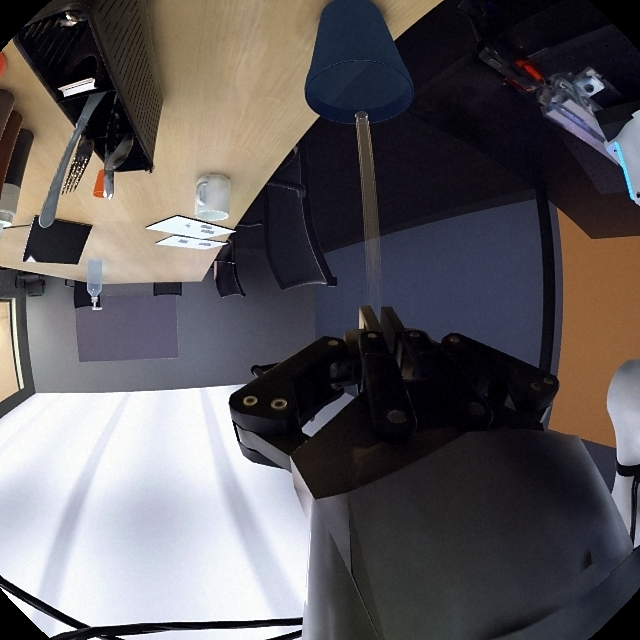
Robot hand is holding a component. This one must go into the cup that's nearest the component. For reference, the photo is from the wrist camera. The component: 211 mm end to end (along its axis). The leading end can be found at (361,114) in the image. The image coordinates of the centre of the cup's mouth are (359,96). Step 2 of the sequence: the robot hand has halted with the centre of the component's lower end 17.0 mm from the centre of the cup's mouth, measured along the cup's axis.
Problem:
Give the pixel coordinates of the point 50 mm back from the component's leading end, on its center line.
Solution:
(366,165)

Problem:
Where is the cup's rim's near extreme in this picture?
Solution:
(356,61)

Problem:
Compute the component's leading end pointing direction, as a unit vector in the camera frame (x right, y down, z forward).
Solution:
[-0.01, -1.00, 0.04]

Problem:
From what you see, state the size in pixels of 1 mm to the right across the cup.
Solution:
1.3

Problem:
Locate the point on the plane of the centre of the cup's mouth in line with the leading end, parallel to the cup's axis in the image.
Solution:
(360,99)

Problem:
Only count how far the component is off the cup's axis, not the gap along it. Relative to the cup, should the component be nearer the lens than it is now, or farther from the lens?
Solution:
Nearer

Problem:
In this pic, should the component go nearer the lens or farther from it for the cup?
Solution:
Nearer

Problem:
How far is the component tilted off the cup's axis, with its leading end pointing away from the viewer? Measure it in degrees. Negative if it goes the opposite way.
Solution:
+6

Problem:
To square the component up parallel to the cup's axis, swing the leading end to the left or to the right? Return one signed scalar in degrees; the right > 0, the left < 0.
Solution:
+2
